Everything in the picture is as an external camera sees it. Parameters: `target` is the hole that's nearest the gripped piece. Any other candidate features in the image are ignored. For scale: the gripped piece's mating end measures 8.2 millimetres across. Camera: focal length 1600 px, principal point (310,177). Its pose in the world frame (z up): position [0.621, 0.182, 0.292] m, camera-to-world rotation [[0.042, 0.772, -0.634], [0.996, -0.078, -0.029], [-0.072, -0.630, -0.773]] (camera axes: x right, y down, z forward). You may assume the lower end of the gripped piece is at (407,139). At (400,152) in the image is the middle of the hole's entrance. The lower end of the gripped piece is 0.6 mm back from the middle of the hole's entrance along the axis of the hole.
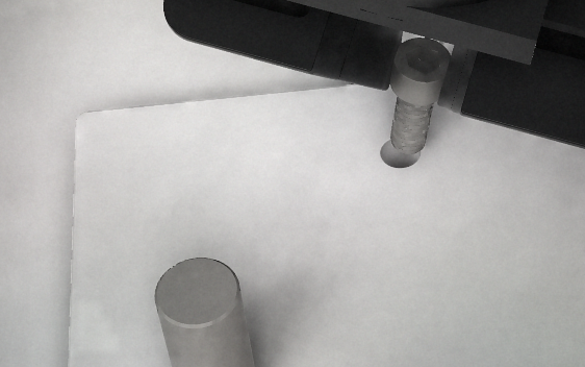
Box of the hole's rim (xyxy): [380, 137, 420, 167]
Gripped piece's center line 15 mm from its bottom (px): (415,98)
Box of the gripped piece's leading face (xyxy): [389, 125, 425, 154]
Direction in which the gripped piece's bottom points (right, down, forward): [-0.07, 0.59, 0.80]
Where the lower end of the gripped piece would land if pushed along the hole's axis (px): (407,141)
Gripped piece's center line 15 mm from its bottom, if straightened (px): (406,95)

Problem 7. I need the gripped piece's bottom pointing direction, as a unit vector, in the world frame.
[-0.06, -0.14, -0.99]

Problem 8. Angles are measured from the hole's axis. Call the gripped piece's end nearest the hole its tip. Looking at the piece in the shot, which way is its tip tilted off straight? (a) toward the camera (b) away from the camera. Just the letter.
b

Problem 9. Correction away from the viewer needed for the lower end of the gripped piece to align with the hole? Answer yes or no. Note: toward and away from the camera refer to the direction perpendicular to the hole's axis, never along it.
No

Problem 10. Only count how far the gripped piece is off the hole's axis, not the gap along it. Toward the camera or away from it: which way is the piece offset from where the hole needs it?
Away

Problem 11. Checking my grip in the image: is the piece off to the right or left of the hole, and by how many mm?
Right, 1.8 mm

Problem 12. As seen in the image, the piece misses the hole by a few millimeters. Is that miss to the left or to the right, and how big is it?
To the right, 1.8 mm

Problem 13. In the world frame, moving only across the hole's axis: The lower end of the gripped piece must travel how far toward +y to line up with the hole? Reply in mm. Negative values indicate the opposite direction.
-1.9

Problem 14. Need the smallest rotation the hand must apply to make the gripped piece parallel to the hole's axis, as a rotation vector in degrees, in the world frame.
[8, -3, 0]

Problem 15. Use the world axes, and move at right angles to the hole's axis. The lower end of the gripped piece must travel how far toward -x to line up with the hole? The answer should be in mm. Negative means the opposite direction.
-2.9

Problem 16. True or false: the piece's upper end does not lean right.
false

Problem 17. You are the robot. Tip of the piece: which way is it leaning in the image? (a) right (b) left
b
